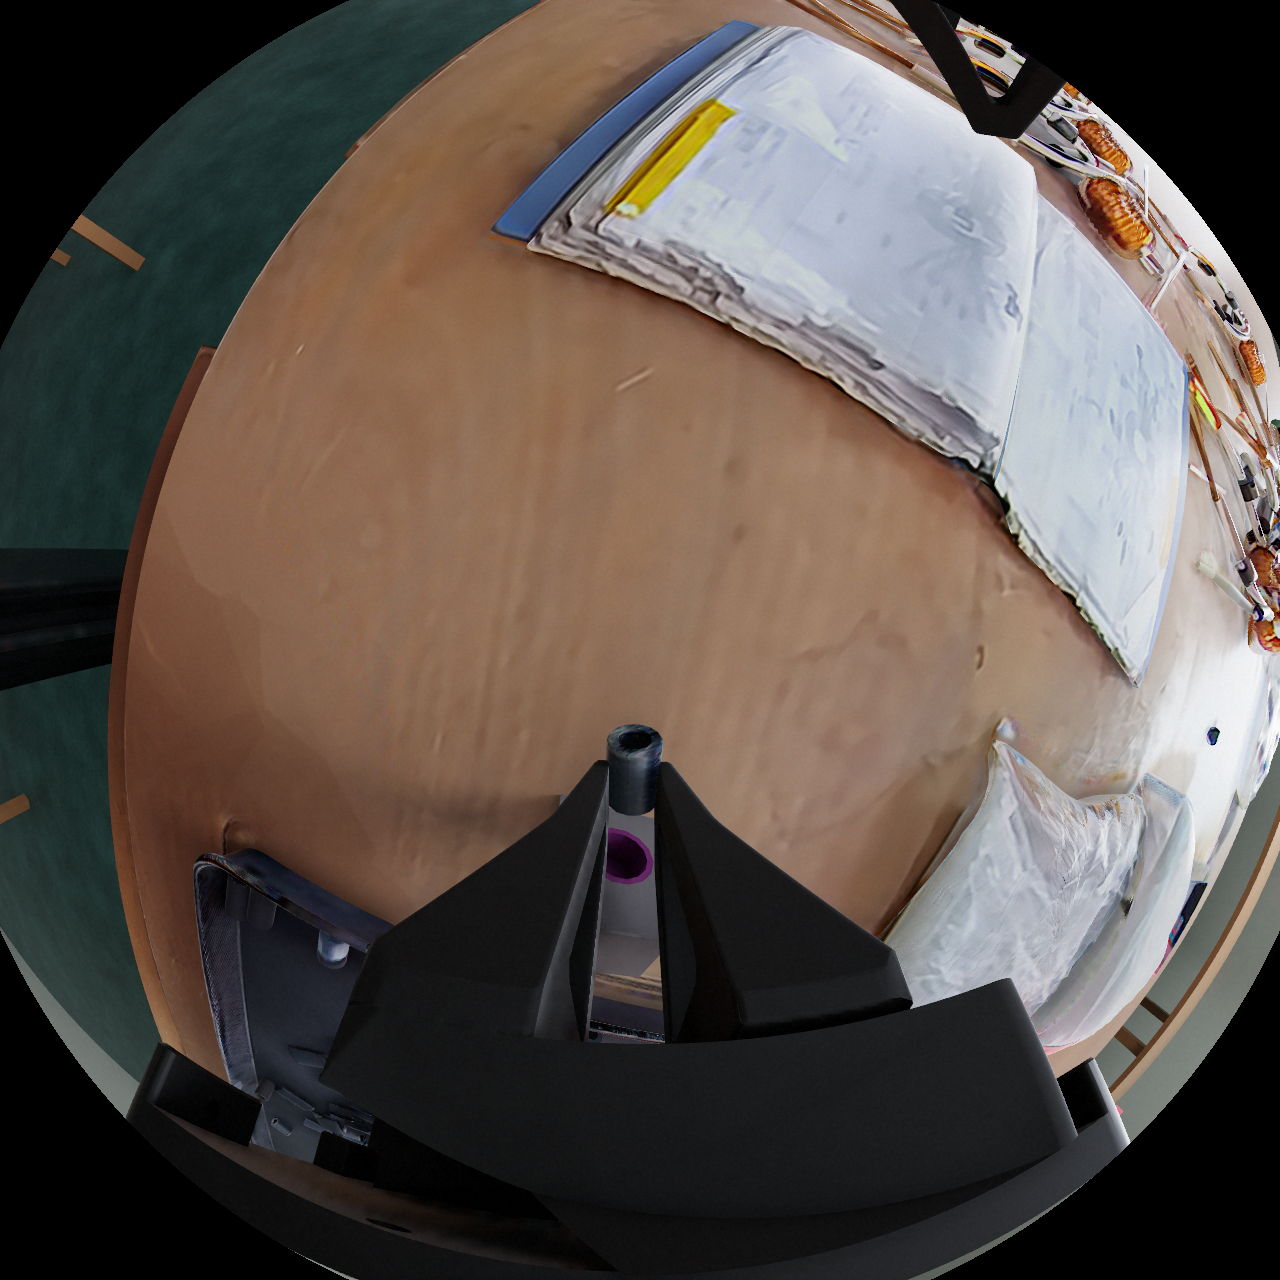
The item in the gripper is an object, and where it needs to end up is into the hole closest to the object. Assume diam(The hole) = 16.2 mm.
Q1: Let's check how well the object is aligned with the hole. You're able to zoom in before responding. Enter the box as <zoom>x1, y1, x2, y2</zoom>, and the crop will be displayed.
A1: <zoom>510, 700, 720, 910</zoom>
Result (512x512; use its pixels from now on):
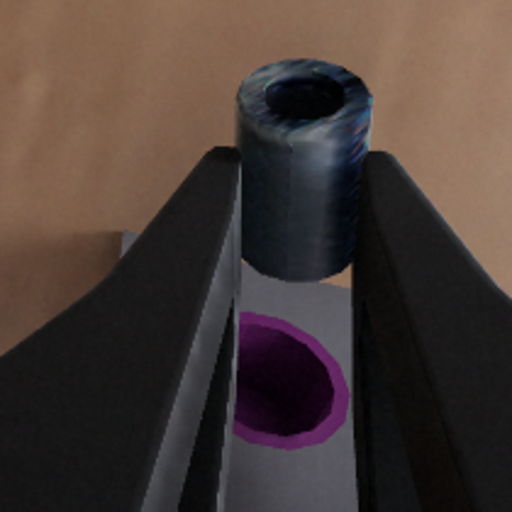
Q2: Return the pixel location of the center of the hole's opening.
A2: (267, 378)
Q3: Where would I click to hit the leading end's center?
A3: (298, 241)
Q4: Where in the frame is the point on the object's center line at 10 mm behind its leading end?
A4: (301, 166)
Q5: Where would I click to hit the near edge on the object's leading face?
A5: (277, 283)
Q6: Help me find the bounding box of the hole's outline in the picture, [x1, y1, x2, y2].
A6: [197, 323, 335, 436]
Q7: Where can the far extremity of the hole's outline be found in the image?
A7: (290, 334)
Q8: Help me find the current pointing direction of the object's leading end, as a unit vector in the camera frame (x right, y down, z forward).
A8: [-0.04, 0.91, 0.41]
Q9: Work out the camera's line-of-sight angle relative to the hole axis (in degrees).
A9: 44
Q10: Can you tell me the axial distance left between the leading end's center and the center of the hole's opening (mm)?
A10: 20.1
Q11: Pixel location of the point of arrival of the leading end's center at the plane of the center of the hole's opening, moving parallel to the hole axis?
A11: (233, 362)
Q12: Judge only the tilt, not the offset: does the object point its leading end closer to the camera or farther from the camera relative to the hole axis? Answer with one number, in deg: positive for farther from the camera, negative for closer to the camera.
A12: 7
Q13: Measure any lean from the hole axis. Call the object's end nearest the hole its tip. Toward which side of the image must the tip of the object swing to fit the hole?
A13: Left
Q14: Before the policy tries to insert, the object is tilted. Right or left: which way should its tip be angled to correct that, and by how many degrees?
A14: Left, 18 degrees
